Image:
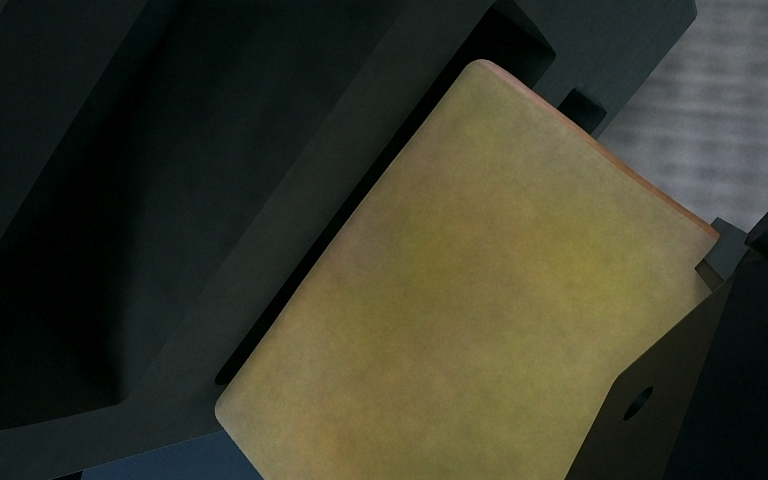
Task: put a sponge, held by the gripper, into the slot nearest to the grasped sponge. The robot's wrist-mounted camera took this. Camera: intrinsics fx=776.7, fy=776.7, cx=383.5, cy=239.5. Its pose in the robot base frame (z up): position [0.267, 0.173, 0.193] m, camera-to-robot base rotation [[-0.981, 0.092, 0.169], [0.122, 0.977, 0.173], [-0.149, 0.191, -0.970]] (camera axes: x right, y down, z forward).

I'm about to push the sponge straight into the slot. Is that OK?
No. Move the sponge 6 mm toward the top of the picture and 2 mm further from the camera. Then guide it straight in.
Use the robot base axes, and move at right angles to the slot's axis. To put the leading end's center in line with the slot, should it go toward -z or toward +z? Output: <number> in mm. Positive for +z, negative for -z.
-3
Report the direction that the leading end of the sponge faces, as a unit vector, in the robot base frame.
[0.67, -0.64, -0.38]
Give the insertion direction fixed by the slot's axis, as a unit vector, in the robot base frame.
[0.67, -0.64, -0.37]
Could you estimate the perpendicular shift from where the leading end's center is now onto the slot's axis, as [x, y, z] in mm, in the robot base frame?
[-4.9, -3.3, -3.1]
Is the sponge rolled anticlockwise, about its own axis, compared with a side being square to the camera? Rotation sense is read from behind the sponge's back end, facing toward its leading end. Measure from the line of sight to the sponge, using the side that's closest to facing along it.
yes
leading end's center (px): [368, 245]
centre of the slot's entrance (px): [391, 213]
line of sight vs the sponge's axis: 68°
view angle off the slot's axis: 68°
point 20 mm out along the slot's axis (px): [478, 292]
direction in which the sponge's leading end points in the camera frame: [-0.67, -0.64, 0.37]
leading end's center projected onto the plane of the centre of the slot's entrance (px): [362, 239]
